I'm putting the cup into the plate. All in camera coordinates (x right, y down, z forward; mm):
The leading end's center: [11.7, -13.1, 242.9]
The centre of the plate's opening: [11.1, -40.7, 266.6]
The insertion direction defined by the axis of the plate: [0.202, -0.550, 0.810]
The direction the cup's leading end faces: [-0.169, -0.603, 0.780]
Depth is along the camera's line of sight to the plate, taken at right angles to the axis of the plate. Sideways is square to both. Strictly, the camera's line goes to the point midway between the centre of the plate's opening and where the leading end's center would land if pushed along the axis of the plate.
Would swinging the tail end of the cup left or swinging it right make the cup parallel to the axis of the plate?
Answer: Left

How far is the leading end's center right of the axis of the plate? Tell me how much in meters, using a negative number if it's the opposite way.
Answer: 0.010

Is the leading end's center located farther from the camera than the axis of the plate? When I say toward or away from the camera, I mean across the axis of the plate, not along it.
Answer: Yes
